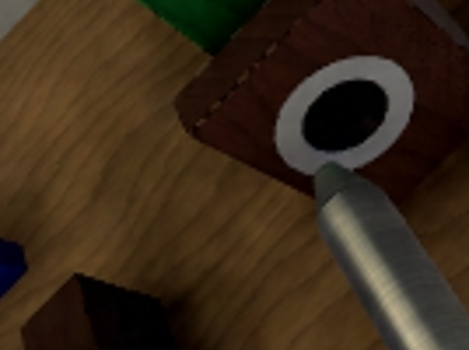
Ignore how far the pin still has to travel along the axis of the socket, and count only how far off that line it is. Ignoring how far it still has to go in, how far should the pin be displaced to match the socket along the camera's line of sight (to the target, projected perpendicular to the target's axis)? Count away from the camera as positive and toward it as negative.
+8.0 mm

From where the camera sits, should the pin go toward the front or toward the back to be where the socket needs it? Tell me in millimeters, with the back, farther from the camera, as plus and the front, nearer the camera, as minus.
+8.0 mm

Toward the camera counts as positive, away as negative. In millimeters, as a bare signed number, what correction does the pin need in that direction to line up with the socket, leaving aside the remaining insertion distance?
-8.0

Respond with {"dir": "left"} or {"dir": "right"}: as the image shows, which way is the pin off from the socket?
{"dir": "left"}
